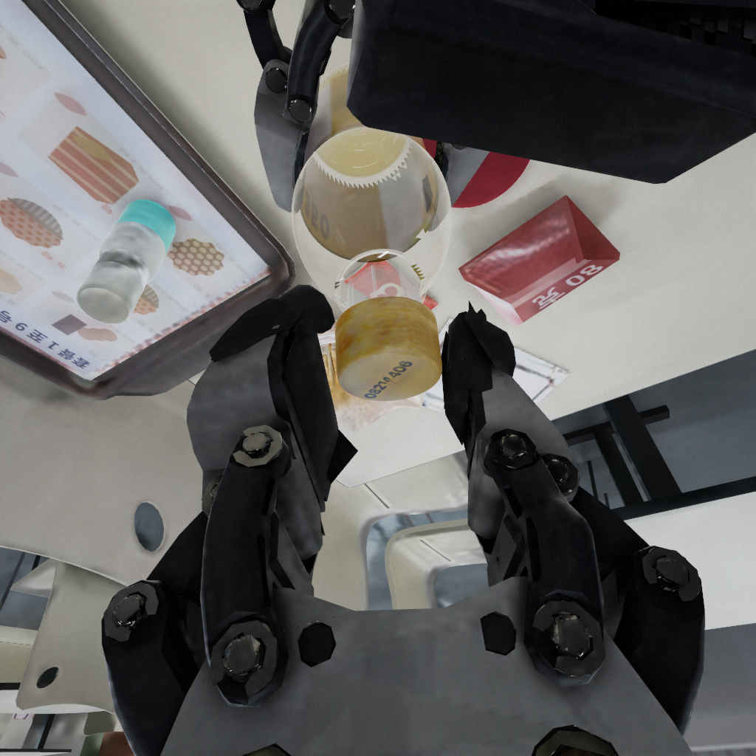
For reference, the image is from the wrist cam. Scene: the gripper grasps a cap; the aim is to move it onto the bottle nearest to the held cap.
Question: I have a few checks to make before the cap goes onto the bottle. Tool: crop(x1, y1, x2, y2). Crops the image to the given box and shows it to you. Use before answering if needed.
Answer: crop(290, 190, 490, 390)
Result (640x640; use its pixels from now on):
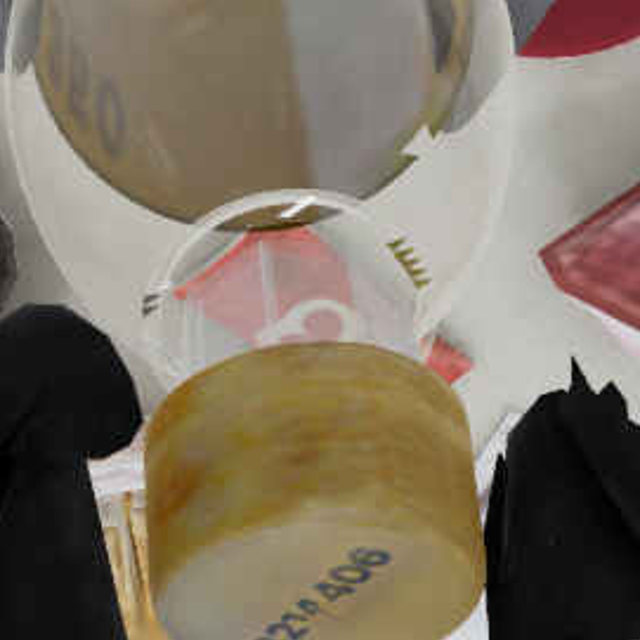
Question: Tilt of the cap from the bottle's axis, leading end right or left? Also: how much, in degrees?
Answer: 1.3° right
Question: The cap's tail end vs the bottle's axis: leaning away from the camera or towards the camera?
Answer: Away
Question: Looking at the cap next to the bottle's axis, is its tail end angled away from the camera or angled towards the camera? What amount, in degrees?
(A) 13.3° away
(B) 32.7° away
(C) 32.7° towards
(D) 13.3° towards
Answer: A
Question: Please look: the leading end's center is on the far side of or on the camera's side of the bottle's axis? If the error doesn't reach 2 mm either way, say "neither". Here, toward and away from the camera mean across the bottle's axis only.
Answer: Camera's side
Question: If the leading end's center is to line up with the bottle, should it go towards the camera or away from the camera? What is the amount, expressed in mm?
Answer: 3.1 mm away
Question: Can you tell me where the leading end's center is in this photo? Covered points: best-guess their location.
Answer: [305, 441]
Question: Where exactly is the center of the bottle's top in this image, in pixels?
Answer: [304, 424]
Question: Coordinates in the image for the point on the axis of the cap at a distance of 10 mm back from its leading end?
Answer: [314, 536]
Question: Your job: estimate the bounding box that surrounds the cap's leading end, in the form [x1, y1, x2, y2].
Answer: [143, 336, 467, 527]
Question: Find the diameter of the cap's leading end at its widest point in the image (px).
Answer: 325
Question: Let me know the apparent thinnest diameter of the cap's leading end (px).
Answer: 189
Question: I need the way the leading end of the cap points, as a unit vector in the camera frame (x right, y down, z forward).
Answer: [-0.06, -0.87, 0.48]
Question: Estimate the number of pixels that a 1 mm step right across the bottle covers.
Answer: 10.6
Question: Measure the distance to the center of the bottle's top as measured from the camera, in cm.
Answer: 13.5 cm
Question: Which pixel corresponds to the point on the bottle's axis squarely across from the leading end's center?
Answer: [309, 467]
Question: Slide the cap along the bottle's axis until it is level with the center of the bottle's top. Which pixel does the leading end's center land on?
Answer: [300, 399]
